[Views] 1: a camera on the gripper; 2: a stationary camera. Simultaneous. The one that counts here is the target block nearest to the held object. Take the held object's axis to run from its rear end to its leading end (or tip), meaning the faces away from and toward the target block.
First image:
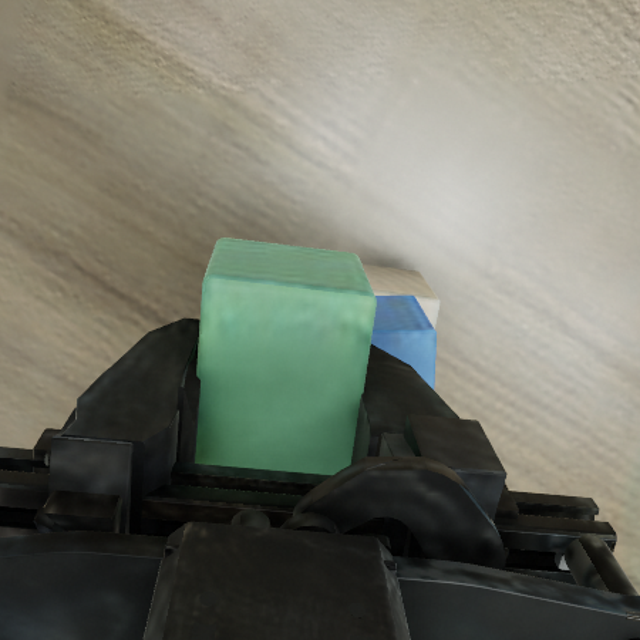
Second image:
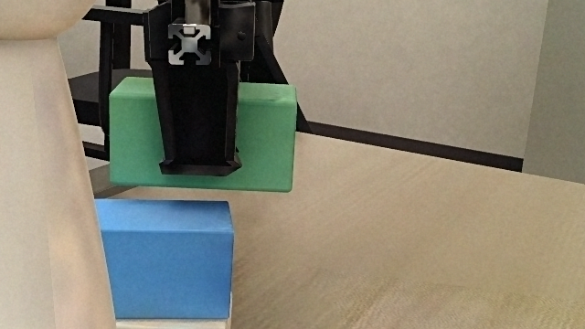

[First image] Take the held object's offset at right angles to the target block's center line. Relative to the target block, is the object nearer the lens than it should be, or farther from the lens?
Nearer
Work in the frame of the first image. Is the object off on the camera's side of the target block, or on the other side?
the camera's side
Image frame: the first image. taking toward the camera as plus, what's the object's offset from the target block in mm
+23.9 mm
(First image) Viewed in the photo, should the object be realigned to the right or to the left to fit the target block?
Right
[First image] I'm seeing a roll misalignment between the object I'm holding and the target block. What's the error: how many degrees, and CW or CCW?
8° CW
